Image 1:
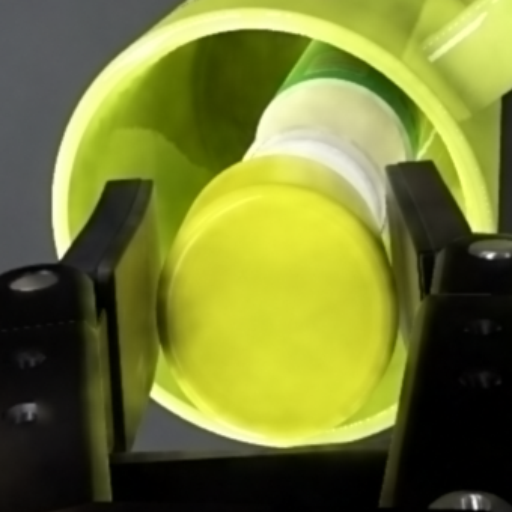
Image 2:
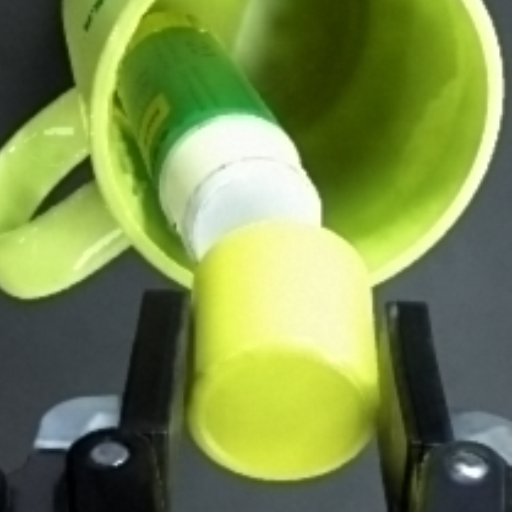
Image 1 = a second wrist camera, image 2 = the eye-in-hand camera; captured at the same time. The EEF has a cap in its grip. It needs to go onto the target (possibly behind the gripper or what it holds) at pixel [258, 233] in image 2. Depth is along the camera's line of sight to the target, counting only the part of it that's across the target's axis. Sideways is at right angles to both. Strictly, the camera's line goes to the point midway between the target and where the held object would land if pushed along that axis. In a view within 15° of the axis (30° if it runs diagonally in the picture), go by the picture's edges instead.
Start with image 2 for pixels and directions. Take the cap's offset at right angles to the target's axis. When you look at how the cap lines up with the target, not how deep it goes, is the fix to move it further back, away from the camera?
No

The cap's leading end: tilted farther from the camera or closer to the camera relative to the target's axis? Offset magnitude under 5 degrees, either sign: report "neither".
Closer

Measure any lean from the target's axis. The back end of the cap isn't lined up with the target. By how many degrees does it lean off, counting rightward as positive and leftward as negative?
-17°

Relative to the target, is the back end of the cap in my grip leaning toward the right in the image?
No

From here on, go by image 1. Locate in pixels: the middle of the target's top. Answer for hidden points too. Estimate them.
x=306, y=214

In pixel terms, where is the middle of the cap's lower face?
x=280, y=260

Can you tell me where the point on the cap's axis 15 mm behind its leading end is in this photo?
x=278, y=284

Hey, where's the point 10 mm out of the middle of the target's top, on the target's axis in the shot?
x=293, y=241

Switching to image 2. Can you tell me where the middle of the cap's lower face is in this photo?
x=281, y=290

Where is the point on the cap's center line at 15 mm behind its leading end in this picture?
x=281, y=351

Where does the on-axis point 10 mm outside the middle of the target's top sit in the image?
x=269, y=256

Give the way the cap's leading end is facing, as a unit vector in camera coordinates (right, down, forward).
[-0.01, -0.55, 0.84]

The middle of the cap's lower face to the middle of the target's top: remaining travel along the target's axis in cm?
2.01 cm

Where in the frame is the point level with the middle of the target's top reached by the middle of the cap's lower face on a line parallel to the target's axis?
x=256, y=242

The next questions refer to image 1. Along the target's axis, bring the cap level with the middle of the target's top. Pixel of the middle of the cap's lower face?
x=306, y=203
